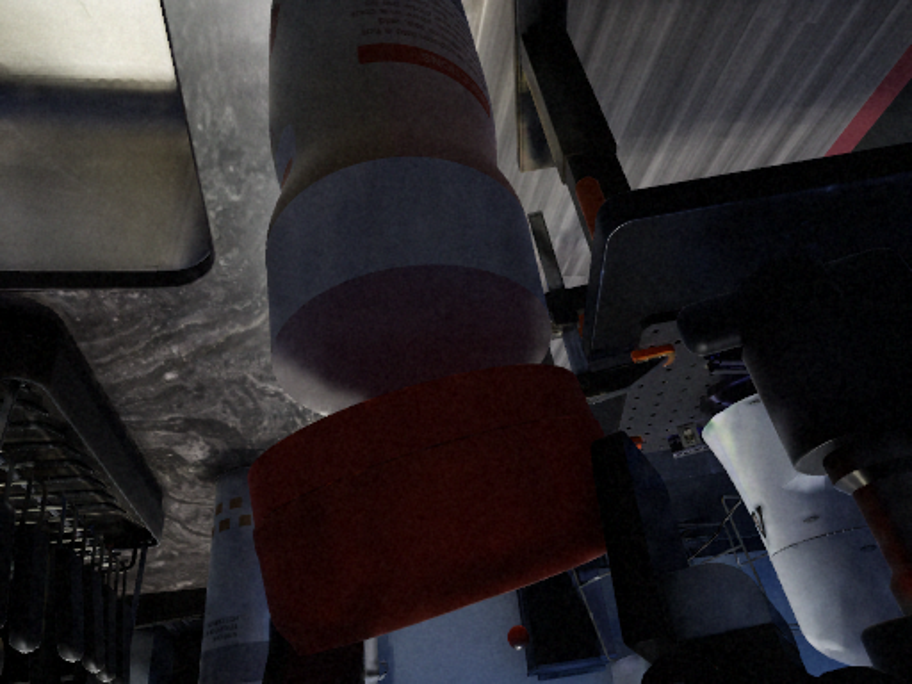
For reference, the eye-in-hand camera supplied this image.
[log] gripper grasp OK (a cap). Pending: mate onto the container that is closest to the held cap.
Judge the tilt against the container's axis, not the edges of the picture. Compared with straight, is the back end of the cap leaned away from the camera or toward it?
Away from the camera

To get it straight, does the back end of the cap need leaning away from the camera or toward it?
Toward the camera

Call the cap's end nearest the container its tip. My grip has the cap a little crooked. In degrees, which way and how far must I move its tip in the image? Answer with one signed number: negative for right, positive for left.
-9°

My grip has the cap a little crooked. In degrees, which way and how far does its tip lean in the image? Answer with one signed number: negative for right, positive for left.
9°
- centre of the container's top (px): (415, 360)
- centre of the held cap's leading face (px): (418, 434)
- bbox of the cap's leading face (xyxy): [246, 363, 576, 489]
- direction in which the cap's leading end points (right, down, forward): [-0.30, -0.89, 0.35]
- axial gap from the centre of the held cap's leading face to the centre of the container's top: 19.1 mm
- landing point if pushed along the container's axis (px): (410, 361)
